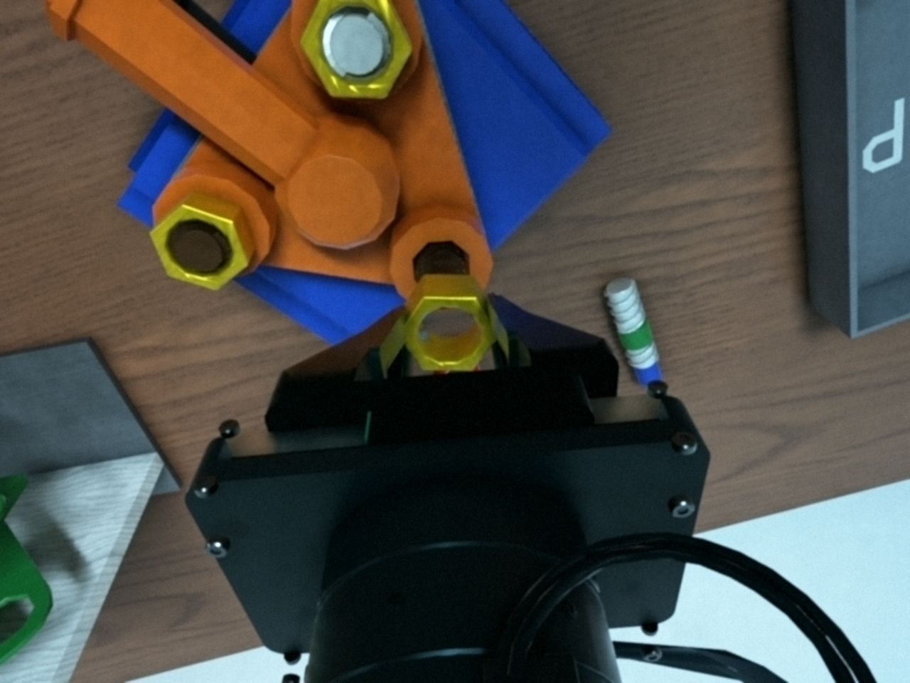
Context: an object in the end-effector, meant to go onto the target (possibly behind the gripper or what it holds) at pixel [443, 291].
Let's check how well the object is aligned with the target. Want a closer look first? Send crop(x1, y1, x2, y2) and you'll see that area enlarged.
crop(360, 220, 520, 380)
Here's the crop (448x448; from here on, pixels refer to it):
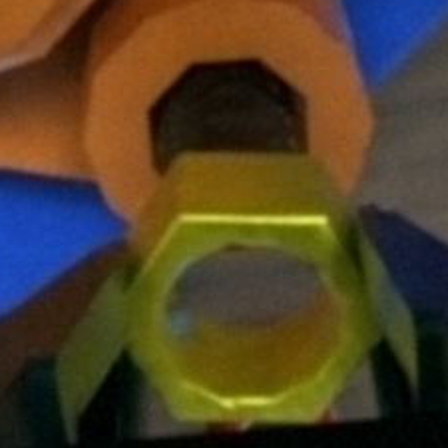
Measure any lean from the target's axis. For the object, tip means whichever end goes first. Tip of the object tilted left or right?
Right
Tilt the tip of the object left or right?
Left
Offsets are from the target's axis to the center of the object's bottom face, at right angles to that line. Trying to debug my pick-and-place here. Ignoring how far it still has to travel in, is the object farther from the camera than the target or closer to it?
Closer
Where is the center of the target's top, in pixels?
(234, 201)
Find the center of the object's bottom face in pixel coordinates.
(246, 255)
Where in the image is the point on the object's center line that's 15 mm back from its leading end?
(249, 320)
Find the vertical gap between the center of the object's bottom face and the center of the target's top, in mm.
20 mm
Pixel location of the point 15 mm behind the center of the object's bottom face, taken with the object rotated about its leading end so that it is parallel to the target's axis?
(257, 319)
